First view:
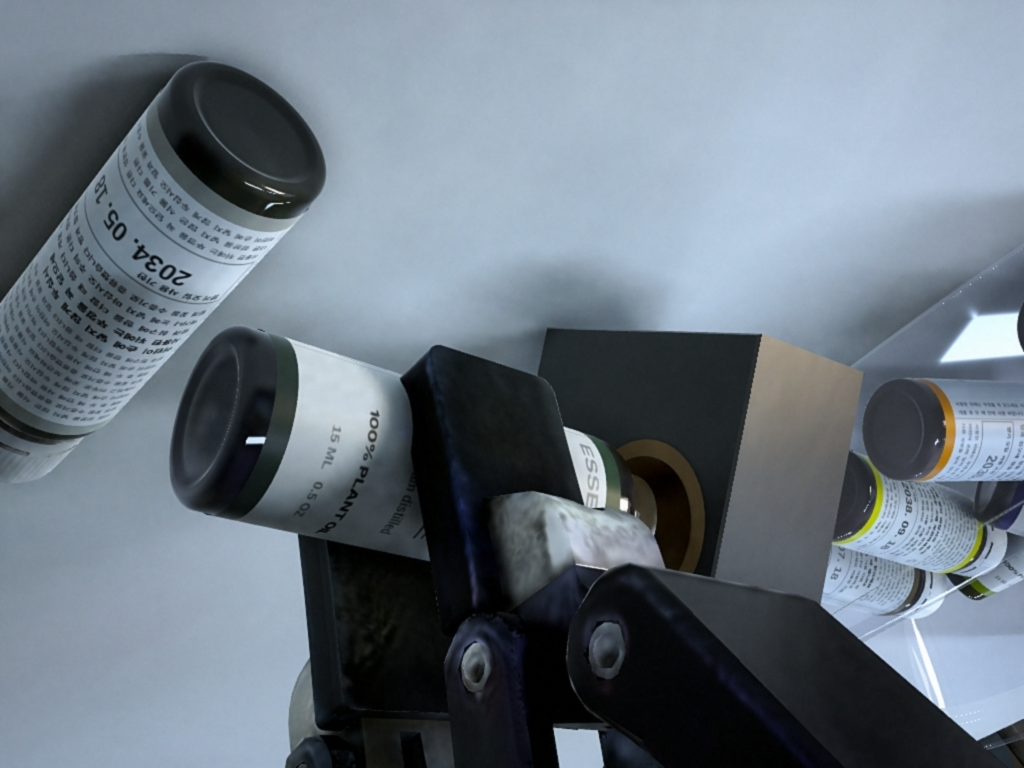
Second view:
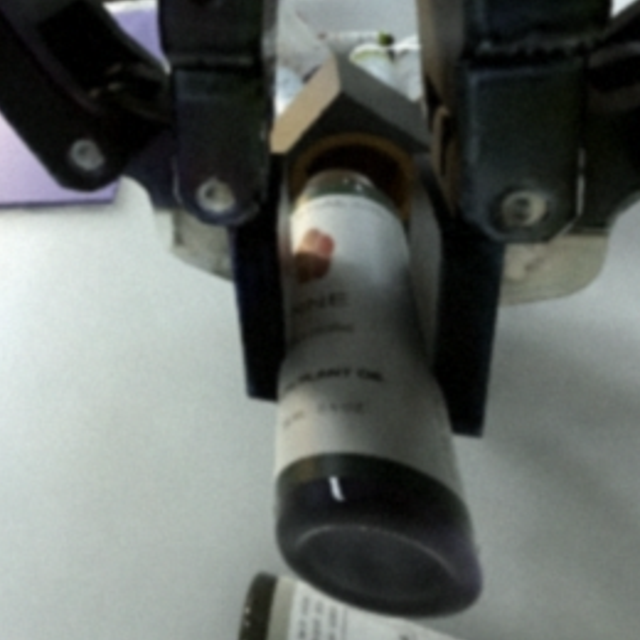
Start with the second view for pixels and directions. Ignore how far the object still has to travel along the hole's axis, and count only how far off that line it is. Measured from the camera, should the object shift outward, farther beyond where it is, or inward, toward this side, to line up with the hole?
Outward
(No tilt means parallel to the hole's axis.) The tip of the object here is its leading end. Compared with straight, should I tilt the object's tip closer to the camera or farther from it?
Farther from the camera.
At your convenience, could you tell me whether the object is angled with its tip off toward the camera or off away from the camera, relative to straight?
Toward
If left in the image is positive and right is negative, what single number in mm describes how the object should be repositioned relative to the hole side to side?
-3.5 mm
